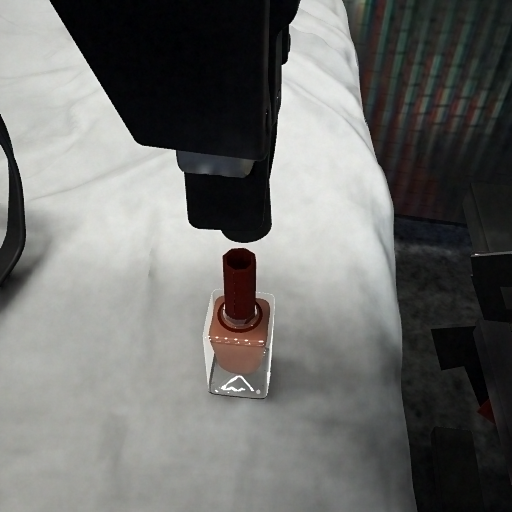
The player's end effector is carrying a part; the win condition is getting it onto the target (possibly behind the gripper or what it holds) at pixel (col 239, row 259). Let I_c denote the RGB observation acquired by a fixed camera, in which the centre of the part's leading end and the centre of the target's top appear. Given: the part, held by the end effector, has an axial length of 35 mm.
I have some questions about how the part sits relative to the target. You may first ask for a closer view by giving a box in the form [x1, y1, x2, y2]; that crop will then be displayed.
[190, 200, 310, 320]
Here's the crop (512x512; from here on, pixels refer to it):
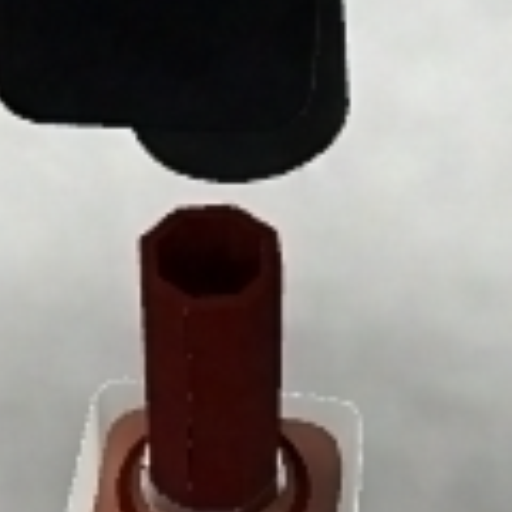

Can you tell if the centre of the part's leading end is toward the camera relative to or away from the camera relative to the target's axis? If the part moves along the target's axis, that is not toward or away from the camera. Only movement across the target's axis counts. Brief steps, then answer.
Lower end at [240, 109], target at [210, 255]
Gap along the axis ≈ 19.3 mm
Pushed straight on, it lands at [239, 278]
Its miss has a component of 23.2 px toward the camera
Scale that way ≈ 8.8 px/mm
Offset = 23.2 / 8.8 = 2.6 mm
=> toward

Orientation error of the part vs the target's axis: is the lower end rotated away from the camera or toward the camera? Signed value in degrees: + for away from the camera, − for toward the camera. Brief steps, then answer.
If it were straight, the part would be seen about 47° from end-on
It's seen about 48° from end-on
Its rear end leans 48 - 47 = 1° away from the camera, so its lower end points toward the camera
=> -1

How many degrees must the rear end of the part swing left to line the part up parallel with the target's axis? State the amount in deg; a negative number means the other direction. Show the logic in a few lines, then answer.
Lower end at [240, 109]
10 mm back along its center line: [229, 9]
If it were straight, that would be at [240, 10]
The difference has a component of 10.8 px left
At about 13.6 px/mm, that's 10.8 / 13.6 = 0.8 mm
Its rear end leans asin(0.8 / 10) = 5° that way, so its lower end points right
=> -5

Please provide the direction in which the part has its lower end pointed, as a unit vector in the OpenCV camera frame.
[0.06, 0.70, 0.72]
